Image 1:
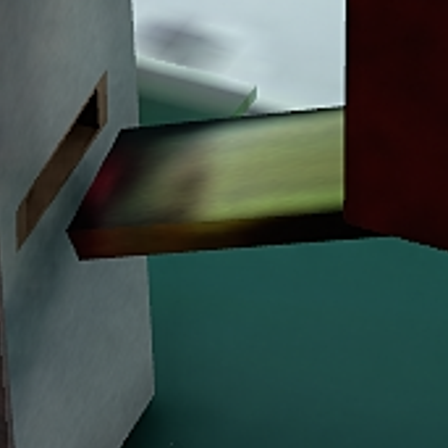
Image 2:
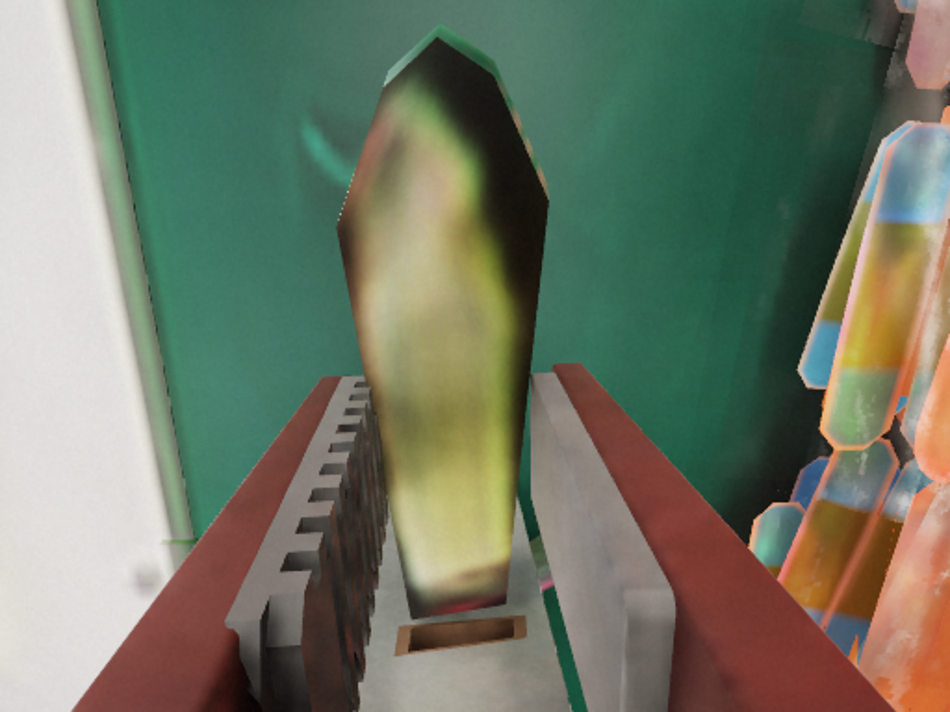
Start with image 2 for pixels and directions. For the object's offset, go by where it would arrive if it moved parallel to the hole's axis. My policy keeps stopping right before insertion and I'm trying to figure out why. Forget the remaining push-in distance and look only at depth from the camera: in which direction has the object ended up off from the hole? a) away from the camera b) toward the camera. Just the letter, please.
a

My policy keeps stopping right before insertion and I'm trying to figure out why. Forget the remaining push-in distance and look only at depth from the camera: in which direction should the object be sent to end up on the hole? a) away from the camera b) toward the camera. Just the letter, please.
b

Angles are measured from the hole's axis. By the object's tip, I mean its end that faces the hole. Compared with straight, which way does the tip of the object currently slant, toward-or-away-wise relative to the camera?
Away from the camera

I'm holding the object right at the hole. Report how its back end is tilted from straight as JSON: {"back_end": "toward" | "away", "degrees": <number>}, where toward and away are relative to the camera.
{"back_end": "toward", "degrees": 21.1}
